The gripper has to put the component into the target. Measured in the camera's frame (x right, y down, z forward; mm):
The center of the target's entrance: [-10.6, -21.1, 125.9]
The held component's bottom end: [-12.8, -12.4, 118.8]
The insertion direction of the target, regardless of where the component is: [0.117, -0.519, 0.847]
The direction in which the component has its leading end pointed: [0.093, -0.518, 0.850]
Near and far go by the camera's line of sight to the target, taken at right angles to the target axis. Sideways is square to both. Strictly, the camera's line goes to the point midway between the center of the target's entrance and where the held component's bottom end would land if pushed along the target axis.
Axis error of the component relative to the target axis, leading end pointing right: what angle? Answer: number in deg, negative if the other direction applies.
-1

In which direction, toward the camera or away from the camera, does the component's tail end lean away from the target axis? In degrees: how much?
toward, 1°

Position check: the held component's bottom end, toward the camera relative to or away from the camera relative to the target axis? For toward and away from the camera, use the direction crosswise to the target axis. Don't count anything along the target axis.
away
